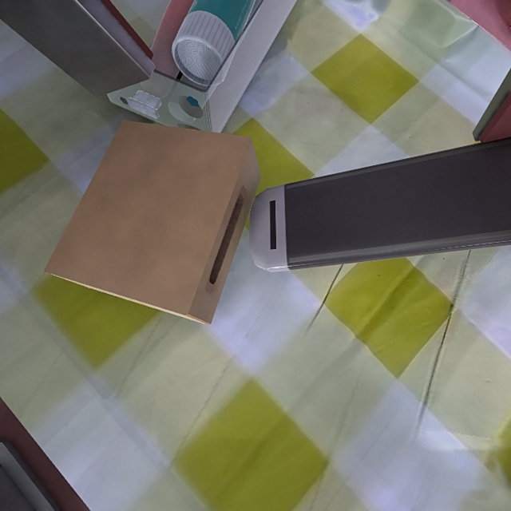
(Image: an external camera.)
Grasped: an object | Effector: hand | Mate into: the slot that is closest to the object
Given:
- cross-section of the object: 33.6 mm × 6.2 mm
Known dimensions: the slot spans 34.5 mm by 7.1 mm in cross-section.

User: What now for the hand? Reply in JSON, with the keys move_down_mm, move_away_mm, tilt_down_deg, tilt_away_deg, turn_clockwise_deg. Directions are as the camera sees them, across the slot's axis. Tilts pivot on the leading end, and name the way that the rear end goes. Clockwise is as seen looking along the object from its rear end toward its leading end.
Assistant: {"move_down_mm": 4.2, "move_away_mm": -9.6, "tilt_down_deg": 20, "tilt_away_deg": 5, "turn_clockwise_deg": 0}
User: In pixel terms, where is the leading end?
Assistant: [251, 231]
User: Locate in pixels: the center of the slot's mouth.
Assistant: [227, 237]
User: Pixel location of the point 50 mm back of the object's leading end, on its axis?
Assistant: [394, 207]
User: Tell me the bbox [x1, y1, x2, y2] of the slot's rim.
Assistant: [207, 191, 244, 285]
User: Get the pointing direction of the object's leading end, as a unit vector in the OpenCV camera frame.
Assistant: [-0.93, 0.13, 0.34]
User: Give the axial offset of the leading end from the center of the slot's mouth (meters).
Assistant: 0.005 m
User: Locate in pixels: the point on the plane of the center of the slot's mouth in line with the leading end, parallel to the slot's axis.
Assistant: [238, 228]
